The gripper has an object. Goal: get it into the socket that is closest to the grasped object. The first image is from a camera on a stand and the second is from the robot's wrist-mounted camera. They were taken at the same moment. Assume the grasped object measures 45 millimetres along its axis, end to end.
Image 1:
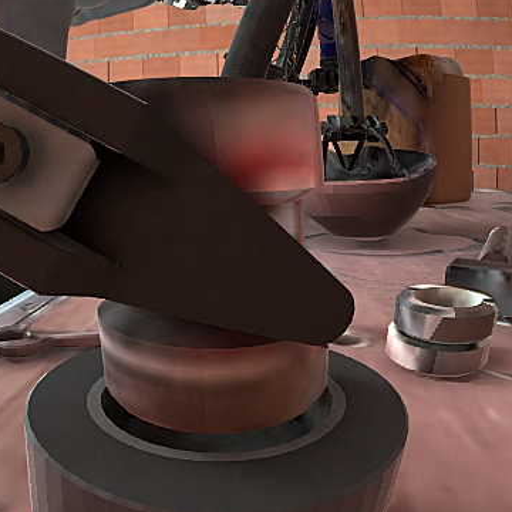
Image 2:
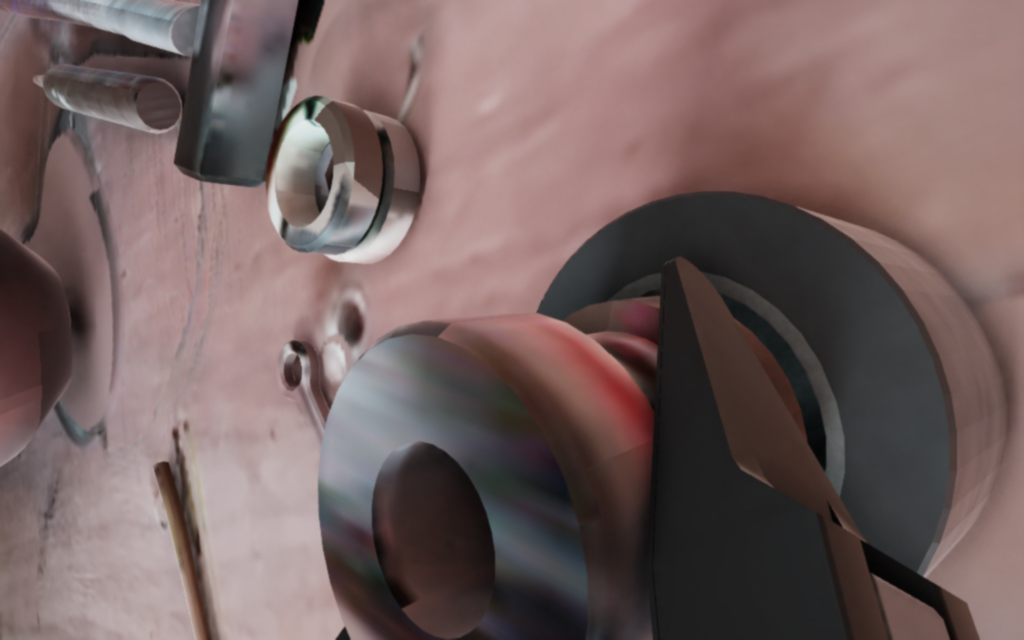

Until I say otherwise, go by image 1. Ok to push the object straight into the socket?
Yes. It's lined up and straight, so slide it straight in.
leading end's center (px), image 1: (217, 382)
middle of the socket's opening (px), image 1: (218, 395)
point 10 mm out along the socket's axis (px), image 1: (221, 337)
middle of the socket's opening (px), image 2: (687, 424)
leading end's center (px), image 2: (678, 428)
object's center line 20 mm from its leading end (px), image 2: (589, 450)
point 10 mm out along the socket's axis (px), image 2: (647, 433)
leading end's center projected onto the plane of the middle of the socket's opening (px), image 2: (686, 427)
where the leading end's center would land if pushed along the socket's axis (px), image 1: (216, 394)
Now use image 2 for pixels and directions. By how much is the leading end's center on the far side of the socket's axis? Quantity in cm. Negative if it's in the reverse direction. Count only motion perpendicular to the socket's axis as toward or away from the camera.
0.03
